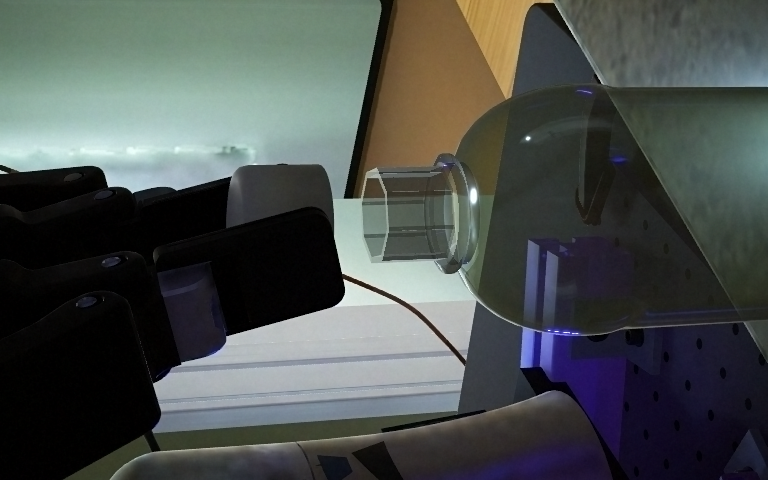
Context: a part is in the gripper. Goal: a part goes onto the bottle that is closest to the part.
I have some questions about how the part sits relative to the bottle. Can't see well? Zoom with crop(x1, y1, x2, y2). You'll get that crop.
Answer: crop(240, 120, 420, 300)
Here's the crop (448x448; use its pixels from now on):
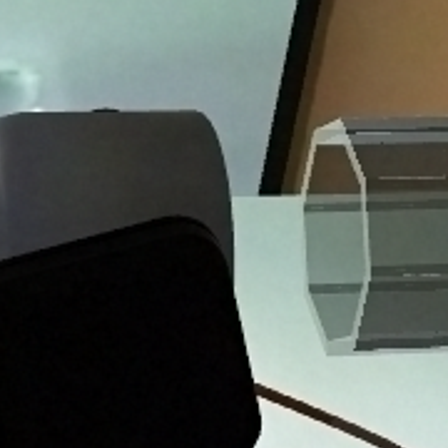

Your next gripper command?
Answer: Shift the part 2.0 mm toward the top of the picture. Then guide it straight on.

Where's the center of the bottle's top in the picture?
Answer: (333, 238)

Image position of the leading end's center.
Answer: (197, 264)

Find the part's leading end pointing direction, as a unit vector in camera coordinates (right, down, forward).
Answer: [0.96, -0.01, 0.28]

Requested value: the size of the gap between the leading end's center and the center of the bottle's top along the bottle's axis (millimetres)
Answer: 12.9

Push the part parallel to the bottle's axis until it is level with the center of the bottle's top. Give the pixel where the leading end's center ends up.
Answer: (333, 260)

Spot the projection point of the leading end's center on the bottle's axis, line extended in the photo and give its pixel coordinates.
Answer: (197, 242)
